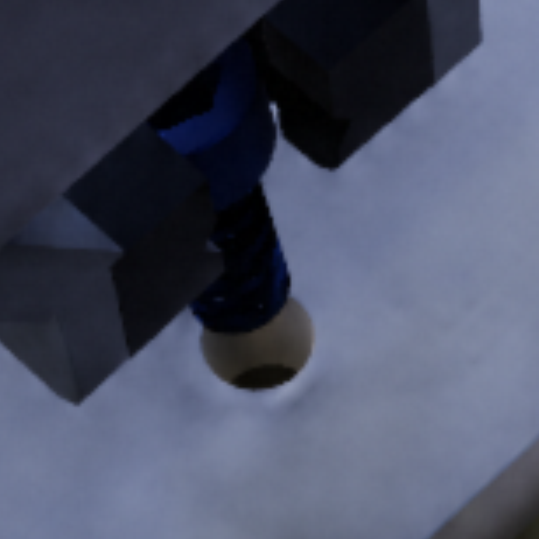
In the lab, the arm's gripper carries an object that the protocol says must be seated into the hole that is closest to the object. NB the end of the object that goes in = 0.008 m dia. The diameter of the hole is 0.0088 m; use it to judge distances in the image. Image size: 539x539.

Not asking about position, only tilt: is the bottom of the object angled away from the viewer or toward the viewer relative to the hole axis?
toward
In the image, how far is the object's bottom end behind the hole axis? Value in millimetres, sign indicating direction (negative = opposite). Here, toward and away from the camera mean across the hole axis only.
-4
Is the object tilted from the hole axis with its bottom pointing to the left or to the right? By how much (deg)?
right, 5 degrees
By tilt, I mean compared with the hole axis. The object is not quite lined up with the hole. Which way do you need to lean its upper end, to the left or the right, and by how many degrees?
To the right, 5°
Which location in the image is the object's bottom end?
(240, 292)
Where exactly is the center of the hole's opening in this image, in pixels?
(257, 338)
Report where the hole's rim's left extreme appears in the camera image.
(202, 348)
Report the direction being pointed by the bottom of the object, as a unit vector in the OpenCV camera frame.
[0.20, 0.46, 0.87]
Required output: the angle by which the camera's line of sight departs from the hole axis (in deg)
27 degrees
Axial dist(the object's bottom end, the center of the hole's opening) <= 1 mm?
no
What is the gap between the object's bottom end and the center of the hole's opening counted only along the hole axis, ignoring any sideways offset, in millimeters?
15 mm
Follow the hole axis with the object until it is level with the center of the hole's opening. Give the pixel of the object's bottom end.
(255, 380)
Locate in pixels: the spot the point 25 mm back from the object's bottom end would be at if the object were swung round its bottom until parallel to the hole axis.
(212, 132)
